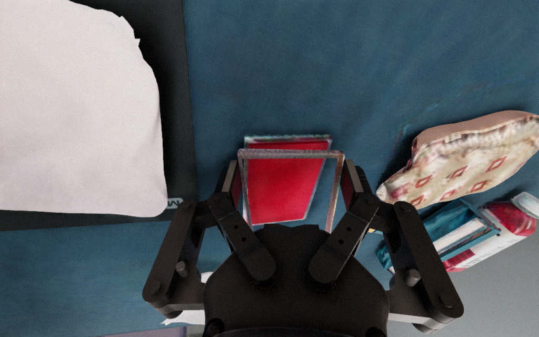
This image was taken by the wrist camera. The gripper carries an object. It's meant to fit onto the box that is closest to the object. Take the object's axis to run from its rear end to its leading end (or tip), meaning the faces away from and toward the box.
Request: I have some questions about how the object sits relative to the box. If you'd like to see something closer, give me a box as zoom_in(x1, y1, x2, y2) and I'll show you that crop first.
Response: zoom_in(190, 70, 390, 270)
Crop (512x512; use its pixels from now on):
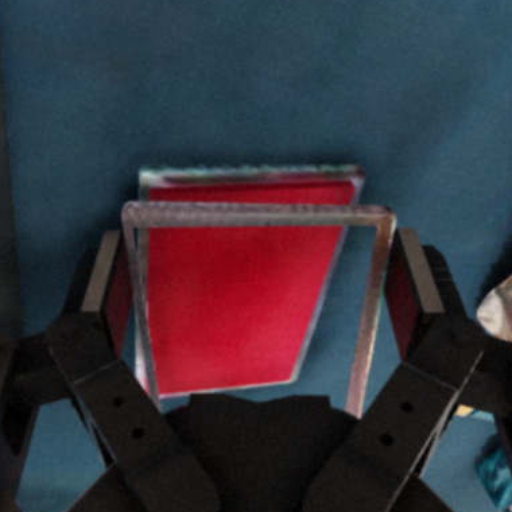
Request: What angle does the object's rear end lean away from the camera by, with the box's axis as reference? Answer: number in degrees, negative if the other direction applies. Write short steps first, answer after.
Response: If it were straight, the object would be seen about 55° from end-on
It's seen about 46° from end-on
Its rear end leans 55 - 46 = 9° towards the camera, so its leading end points away from the camera
=> -9
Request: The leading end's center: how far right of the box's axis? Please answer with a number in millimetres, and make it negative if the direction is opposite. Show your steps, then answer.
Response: Leading end at (255, 354), box at (235, 306)
Gap along the axis ≈ 27.6 mm
Pushed straight on, it lands at (237, 299)
Its miss has a component of 3.9 px right
Scale that way ≈ 2.48 px/mm
Offset = 3.9 / 2.48 = 1.6 mm
=> +1.6
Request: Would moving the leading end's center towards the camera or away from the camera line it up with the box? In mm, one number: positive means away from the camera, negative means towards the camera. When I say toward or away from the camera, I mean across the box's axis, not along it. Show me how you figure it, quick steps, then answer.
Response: Leading end at (255, 354), box at (235, 306)
Gap along the axis ≈ 27.6 mm
Pushed straight on, it lands at (237, 299)
Its miss has a component of 5.3 px towards the camera
Scale that way ≈ 1.62 px/mm
Offset = 5.3 / 1.62 = 3.3 mm
=> +3.3
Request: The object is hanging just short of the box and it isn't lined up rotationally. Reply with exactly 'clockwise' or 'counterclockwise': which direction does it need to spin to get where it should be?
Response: clockwise
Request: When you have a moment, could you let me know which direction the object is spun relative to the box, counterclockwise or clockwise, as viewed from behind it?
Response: Counterclockwise
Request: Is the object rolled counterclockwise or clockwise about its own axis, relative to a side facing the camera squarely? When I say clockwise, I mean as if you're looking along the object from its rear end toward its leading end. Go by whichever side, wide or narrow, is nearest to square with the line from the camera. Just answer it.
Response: Clockwise
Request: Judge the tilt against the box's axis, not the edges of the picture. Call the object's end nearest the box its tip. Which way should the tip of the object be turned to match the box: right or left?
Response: Left
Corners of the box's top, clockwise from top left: (150, 193), (357, 185), (290, 380), (141, 398)
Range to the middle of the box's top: 22.3 cm
